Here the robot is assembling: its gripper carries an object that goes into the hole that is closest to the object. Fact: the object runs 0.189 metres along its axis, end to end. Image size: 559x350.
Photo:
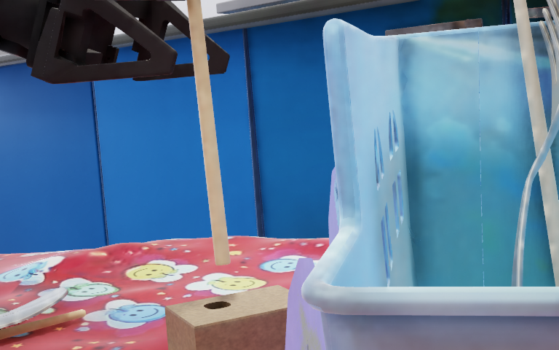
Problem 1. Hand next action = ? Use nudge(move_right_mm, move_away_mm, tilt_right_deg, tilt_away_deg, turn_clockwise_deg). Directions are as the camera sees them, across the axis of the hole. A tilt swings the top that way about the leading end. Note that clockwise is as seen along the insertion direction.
nudge(-2.9, -6.2, 2, -13, 0)
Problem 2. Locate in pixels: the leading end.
[223, 264]
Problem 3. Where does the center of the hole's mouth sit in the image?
[217, 305]
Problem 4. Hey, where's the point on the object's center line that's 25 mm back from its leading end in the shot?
[214, 188]
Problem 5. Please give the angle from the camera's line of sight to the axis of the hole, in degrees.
74.9
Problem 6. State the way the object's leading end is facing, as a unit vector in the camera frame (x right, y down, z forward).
[0.12, 0.99, -0.11]
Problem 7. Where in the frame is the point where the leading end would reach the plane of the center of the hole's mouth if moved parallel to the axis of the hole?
[225, 299]
